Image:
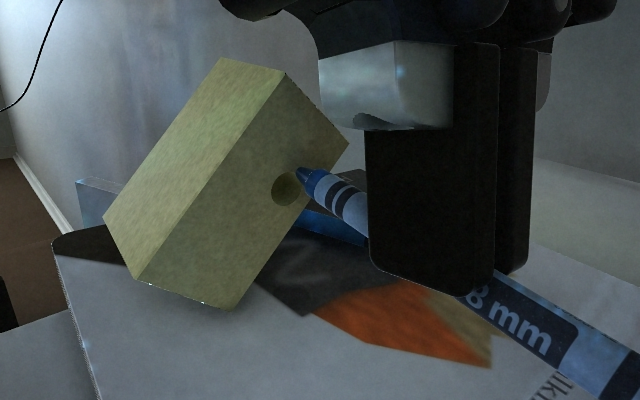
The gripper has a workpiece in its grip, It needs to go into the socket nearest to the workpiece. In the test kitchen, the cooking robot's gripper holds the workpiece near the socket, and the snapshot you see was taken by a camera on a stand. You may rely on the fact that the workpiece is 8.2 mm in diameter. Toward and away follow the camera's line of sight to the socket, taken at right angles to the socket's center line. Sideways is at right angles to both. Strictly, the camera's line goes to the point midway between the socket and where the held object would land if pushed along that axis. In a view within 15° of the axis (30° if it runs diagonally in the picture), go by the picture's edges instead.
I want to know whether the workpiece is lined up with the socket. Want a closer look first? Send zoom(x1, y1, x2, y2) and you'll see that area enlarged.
zoom(240, 110, 360, 230)
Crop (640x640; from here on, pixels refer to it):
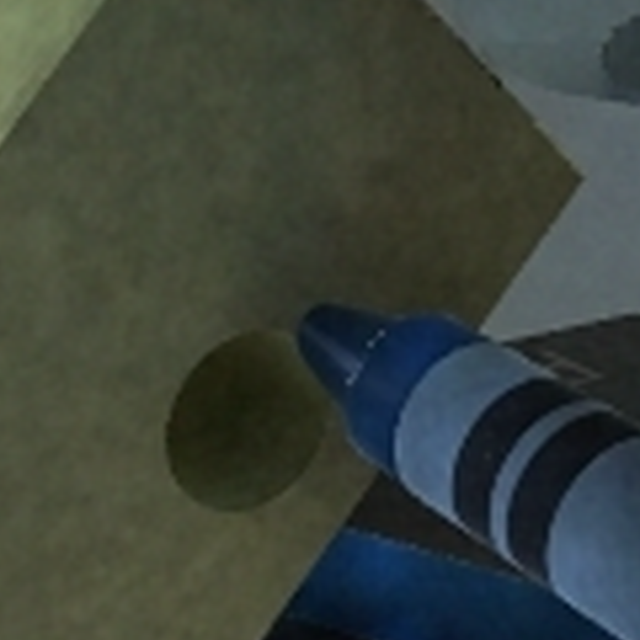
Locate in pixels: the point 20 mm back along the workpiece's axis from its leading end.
[563, 487]
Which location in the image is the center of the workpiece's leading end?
[312, 325]
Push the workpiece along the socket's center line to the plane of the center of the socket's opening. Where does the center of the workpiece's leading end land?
[296, 316]
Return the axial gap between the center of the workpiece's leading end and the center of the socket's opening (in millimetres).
1.5 mm
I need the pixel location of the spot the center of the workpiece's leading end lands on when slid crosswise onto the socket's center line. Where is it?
[266, 432]
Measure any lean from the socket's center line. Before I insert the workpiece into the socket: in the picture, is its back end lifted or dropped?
Dropped
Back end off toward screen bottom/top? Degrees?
Toward screen bottom, 3°
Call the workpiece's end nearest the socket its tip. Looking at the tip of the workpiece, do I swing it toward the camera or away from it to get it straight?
Away
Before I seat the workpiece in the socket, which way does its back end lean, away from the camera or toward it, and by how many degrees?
Away from the camera, by 2 degrees.
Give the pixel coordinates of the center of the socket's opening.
[250, 422]
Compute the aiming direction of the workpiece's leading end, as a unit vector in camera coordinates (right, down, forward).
[-0.60, -0.41, 0.69]
